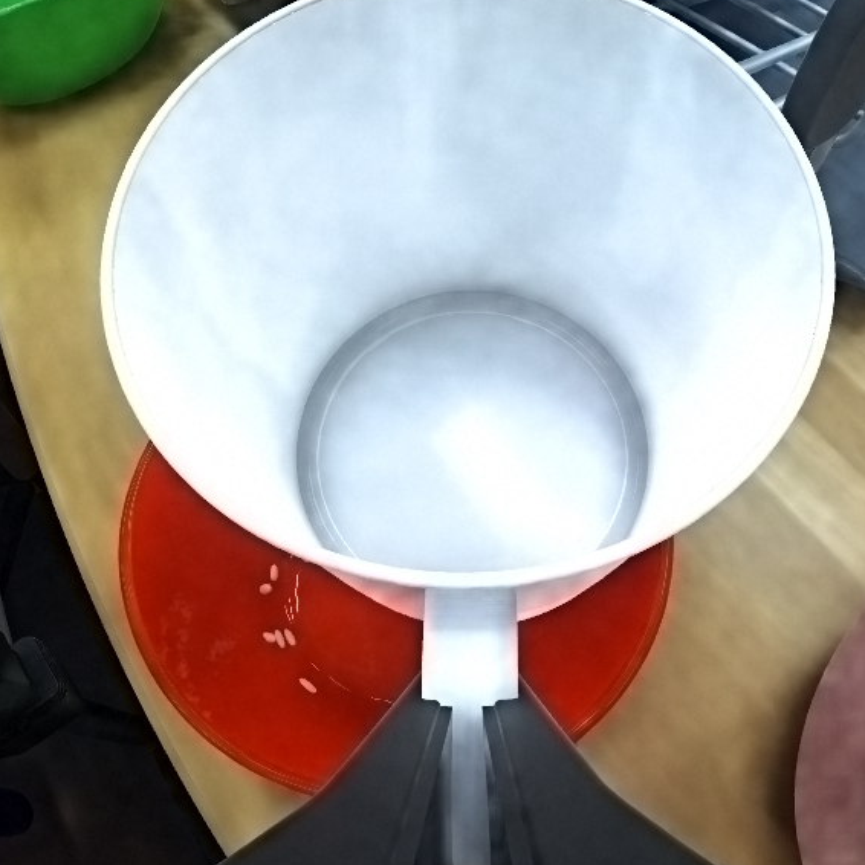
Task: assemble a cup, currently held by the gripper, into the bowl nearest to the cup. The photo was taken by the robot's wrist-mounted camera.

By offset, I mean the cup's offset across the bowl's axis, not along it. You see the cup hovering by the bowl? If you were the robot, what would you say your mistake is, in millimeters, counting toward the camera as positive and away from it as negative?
-8.4 mm
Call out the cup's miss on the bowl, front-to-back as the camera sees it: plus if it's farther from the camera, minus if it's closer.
+8.4 mm
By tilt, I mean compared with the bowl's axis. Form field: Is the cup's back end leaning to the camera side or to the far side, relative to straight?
The back end leans 12° to the camera side.
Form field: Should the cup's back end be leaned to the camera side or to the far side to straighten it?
The back end should be leaned 12° to the far side.
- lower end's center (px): (472, 450)
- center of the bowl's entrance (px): (388, 520)
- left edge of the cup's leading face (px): (302, 468)
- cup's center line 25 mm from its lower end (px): (470, 402)
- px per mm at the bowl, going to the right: 5.1
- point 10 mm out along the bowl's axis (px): (383, 497)
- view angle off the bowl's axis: 26°
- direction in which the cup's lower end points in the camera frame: [-0.04, 0.40, 0.91]
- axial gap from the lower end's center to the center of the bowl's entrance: 9.3 mm
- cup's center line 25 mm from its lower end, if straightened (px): (472, 373)
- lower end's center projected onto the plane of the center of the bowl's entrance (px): (472, 473)
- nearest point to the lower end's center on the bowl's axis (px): (383, 498)
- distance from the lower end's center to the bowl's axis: 19.3 mm
